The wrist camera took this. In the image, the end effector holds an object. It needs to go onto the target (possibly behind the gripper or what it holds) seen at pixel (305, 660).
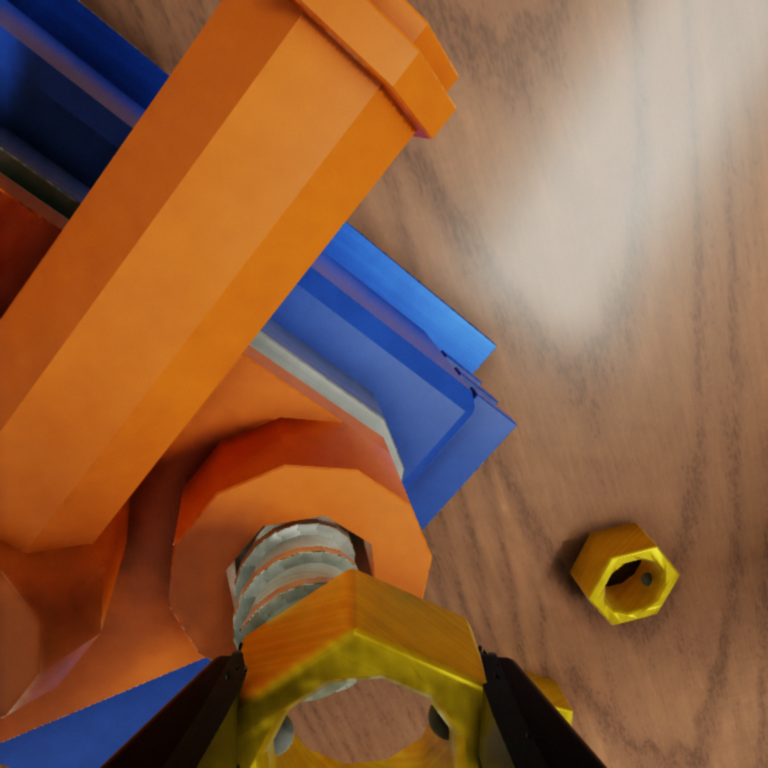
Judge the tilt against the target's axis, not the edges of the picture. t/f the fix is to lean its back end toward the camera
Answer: false
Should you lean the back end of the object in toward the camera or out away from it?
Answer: away
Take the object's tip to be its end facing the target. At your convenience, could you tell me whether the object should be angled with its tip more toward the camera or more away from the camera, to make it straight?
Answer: Toward
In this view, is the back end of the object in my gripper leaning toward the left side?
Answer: Yes
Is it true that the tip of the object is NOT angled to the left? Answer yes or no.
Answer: yes
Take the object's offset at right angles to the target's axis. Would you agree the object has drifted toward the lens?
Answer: No
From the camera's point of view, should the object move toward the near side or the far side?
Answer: Toward the near side.
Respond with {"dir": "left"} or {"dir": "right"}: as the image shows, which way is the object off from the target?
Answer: {"dir": "right"}
